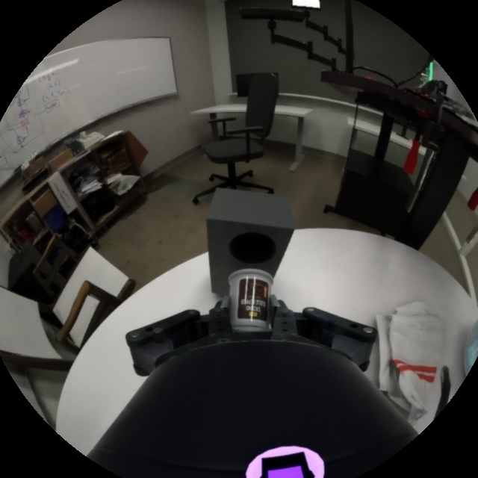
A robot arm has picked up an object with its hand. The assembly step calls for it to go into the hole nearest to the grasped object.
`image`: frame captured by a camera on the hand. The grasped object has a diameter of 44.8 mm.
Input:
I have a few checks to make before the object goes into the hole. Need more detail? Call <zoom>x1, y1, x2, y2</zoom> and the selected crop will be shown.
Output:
<zoom>180, 190, 320, 330</zoom>
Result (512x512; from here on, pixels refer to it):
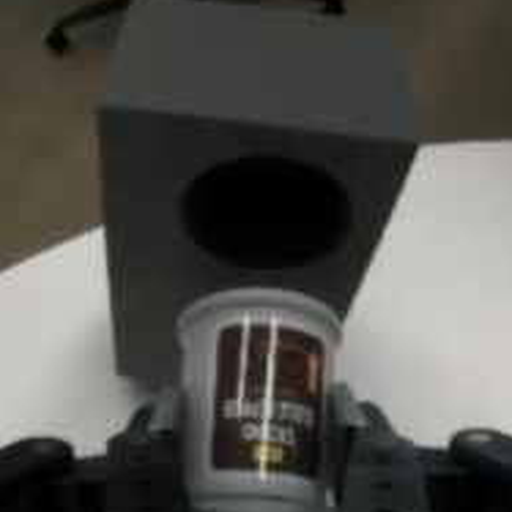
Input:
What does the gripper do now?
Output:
Tilt the object's tail end 3° towards the camera, pivoting on its leading end. Shift the object 24.6 mm towards the camera. Then slide it straight in.
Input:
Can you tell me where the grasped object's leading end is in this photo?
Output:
(260, 328)
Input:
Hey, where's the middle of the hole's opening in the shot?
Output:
(265, 218)
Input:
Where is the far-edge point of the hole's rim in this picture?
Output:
(263, 269)
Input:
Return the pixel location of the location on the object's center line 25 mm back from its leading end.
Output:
(256, 413)
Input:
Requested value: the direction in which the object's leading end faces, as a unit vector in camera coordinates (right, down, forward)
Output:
[0.08, -0.76, 0.64]
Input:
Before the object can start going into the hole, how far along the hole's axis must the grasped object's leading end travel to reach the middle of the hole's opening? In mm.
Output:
18.8 mm
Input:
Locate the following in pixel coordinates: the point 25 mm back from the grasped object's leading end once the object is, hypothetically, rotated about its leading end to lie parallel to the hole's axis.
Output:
(256, 411)
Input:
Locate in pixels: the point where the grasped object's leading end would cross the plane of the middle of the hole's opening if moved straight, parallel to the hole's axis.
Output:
(263, 273)
